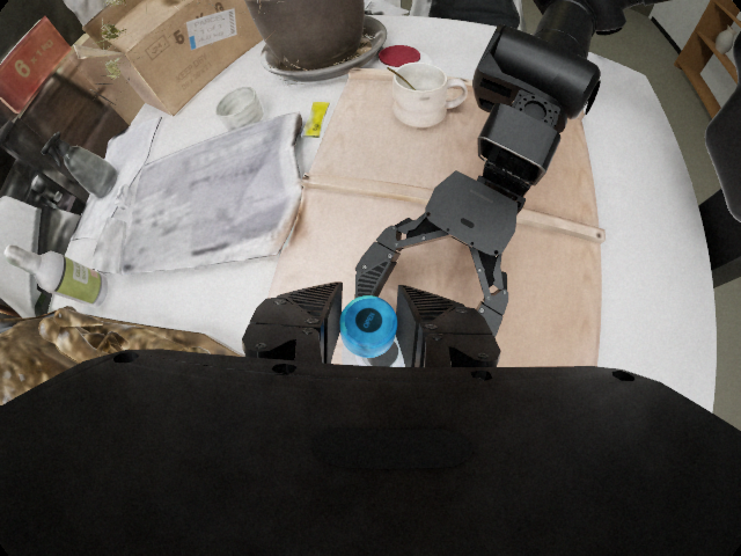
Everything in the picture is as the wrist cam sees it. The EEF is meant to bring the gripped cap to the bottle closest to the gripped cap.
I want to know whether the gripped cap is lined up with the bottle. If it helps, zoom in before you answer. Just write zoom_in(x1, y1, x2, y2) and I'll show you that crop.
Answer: zoom_in(320, 280, 440, 400)
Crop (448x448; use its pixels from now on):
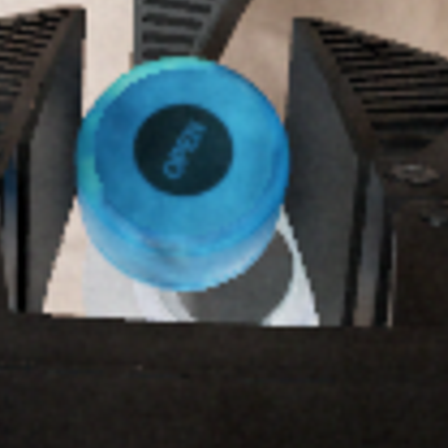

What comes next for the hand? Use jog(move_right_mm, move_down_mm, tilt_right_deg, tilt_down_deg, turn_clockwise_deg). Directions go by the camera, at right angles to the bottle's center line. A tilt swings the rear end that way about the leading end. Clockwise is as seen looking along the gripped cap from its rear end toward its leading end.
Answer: jog(6.4, 10.1, -8, 14, 0)

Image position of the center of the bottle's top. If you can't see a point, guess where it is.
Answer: (224, 263)

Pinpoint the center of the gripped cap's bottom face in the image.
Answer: (179, 194)

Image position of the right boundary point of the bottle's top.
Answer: (305, 262)

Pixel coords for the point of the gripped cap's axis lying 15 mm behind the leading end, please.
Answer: (183, 155)

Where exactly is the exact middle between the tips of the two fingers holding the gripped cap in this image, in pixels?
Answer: (184, 102)

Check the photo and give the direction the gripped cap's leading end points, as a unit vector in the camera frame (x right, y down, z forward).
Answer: [-0.04, 0.52, 0.85]

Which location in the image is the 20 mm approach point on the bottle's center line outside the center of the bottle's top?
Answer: (214, 254)

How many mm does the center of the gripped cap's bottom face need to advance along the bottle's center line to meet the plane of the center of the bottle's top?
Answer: Hard to tell when looking along the axis: about 0 to 18 mm. A side view would settle it.

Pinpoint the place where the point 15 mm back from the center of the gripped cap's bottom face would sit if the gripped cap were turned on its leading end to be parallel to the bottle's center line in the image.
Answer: (168, 180)

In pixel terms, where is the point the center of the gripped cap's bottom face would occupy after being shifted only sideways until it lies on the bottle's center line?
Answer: (221, 260)

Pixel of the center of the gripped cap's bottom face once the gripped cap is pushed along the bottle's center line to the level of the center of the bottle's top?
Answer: (184, 199)
